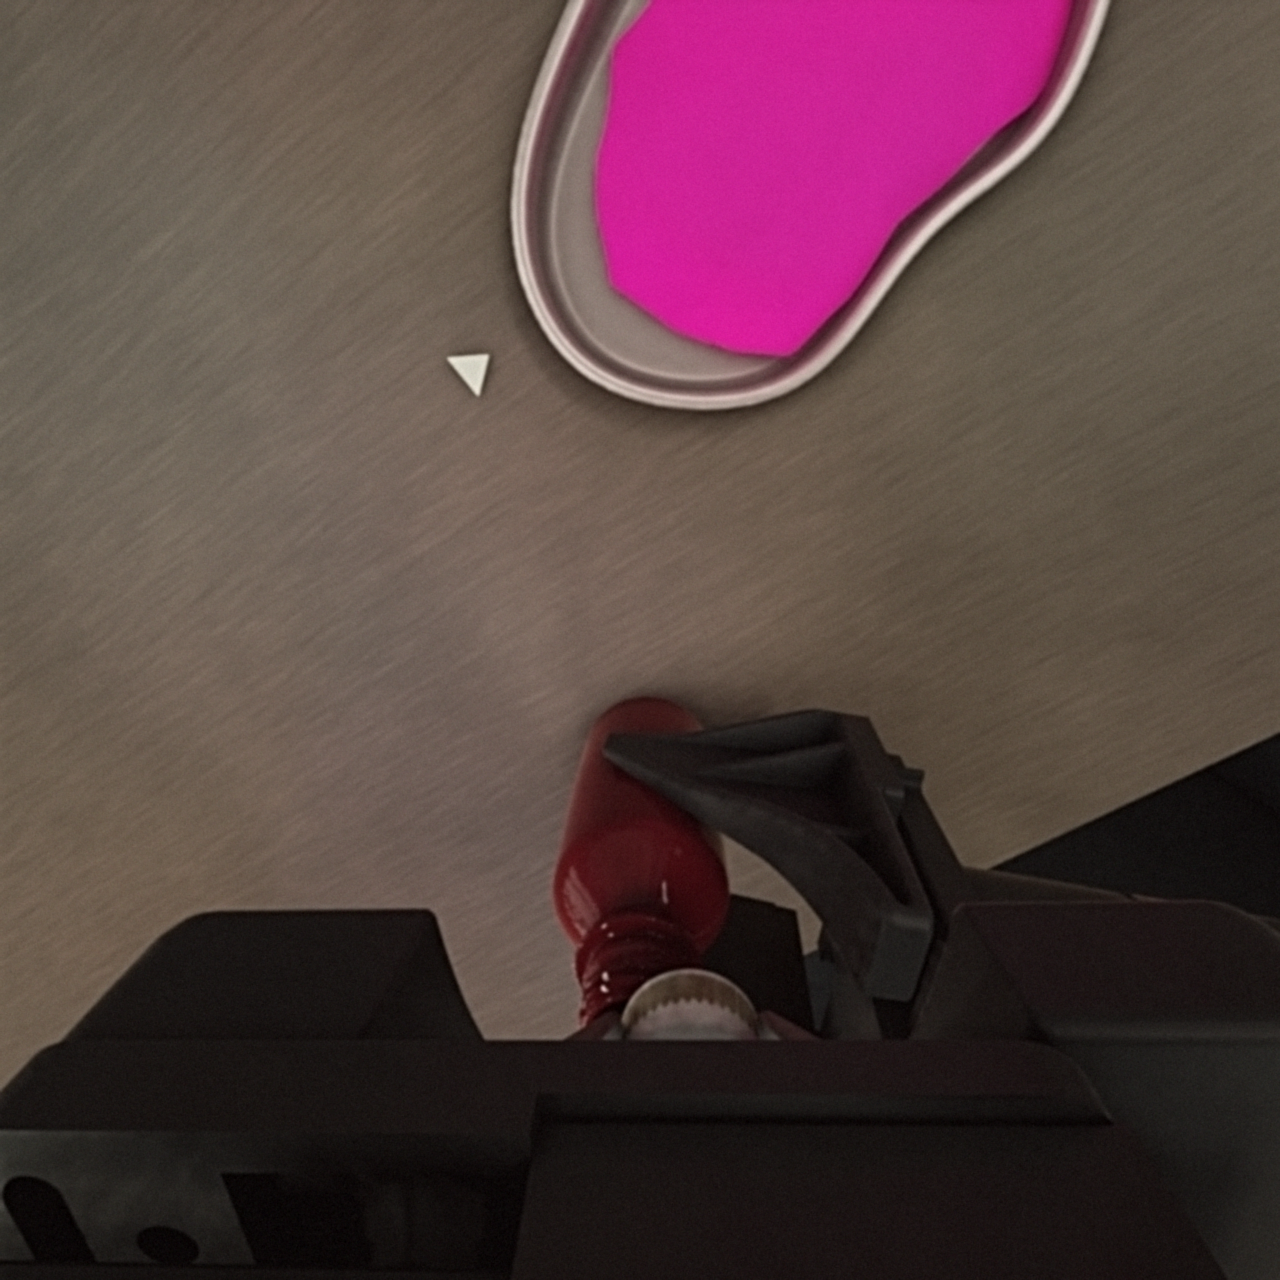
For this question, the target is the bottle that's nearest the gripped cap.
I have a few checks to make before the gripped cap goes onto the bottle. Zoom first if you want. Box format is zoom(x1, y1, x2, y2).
zoom(480, 770, 900, 1190)
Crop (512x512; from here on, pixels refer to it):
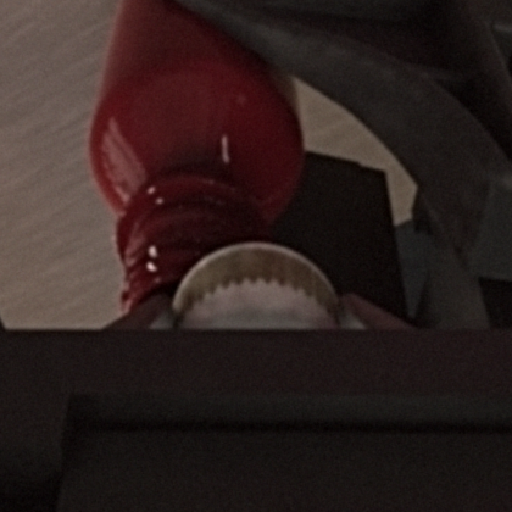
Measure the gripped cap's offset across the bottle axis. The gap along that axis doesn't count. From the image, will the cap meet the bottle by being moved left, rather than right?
Yes
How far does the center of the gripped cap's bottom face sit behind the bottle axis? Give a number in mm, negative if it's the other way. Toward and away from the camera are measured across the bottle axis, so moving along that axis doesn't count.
-9
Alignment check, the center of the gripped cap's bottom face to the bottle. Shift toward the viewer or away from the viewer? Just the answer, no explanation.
away
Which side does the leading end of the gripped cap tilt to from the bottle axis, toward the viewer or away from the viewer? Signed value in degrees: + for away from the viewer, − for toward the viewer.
12
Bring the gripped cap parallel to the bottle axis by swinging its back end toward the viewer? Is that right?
no
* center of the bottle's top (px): (188, 322)
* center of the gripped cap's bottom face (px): (255, 320)
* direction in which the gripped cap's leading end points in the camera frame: [0.03, -0.12, 0.99]
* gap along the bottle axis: 7 mm
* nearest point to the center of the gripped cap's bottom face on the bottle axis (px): (187, 355)
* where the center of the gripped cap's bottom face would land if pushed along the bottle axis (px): (254, 289)
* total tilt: 12°
